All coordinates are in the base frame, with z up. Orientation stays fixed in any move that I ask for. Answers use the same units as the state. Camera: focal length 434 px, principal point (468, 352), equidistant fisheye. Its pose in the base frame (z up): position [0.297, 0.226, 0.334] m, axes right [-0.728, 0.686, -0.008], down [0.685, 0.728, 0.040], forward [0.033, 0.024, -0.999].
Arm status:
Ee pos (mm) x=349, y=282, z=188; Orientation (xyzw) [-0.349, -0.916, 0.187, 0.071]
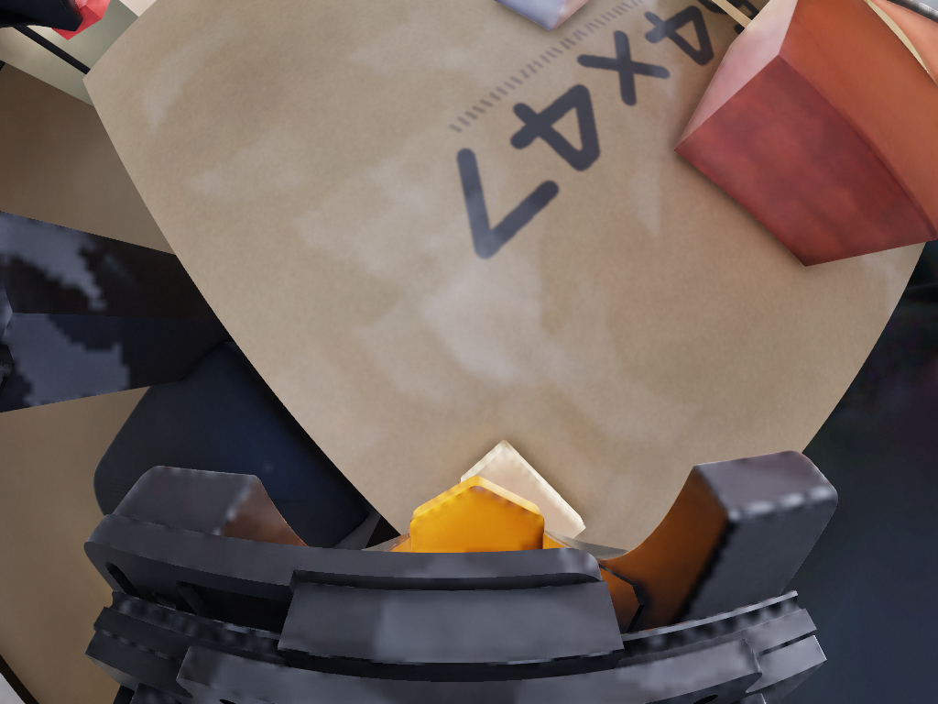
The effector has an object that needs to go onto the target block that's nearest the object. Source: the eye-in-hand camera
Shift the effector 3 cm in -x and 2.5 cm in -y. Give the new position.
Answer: x=319, y=257, z=188
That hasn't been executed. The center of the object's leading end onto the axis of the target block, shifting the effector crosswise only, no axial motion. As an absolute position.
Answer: x=334, y=298, z=188
